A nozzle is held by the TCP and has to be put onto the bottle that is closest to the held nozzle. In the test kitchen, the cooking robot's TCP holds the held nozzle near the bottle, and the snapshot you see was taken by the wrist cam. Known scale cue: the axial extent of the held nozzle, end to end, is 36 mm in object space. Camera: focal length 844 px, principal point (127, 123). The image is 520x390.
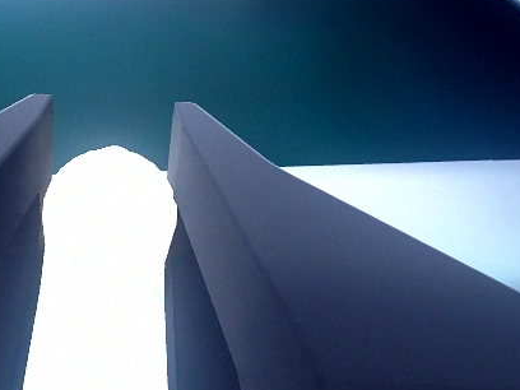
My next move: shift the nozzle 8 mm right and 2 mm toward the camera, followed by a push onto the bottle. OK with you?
No. That move goes the wrong way. Swing the nozzle's upper end 17° away from the camera, pivoting on its bottom. Shift the nozzle 8 mm left and 2 mm toward the camera. Then guide it straight on.

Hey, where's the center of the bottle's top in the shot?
(64, 327)

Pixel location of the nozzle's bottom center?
(106, 245)

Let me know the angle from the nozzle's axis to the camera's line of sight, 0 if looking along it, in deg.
14°

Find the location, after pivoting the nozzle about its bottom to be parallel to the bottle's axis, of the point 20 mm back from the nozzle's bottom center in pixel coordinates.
(97, 162)

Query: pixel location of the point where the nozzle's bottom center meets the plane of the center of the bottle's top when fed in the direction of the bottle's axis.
(113, 305)
